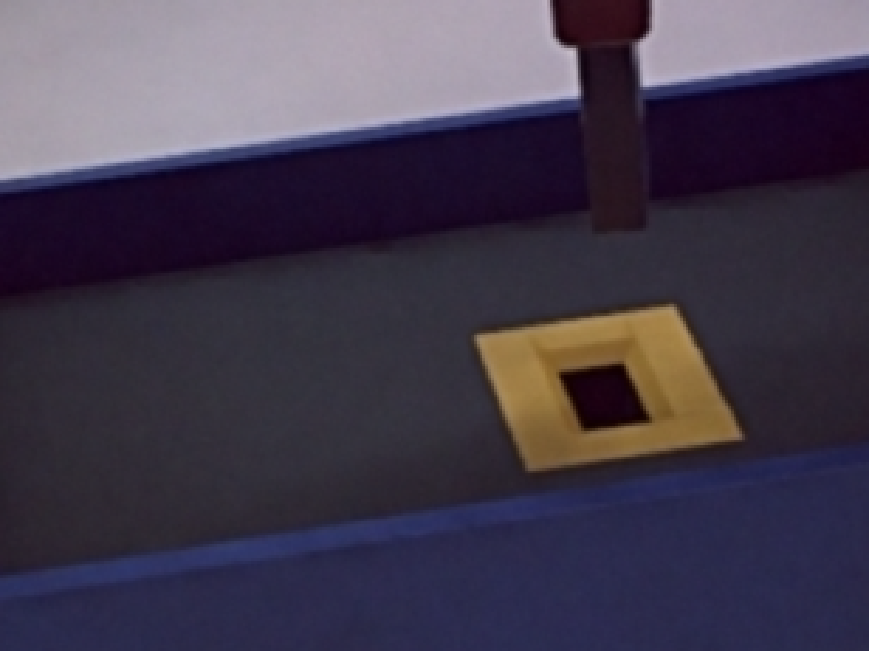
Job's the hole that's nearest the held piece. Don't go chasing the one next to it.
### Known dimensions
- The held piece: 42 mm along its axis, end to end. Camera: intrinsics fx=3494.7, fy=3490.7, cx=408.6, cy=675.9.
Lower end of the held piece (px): (621, 205)
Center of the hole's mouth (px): (604, 384)
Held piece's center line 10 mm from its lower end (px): (611, 89)
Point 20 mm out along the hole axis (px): (589, 162)
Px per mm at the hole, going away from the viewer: 5.5
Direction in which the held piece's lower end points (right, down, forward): [0.11, 0.85, 0.51]
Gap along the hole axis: 15.8 mm
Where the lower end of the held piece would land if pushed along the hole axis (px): (632, 379)

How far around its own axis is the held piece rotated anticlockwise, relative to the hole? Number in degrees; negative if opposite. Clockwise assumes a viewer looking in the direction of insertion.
-13

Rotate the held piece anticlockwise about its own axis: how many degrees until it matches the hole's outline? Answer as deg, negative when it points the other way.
13

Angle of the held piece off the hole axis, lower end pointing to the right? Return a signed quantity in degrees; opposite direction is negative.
1
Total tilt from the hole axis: 1°
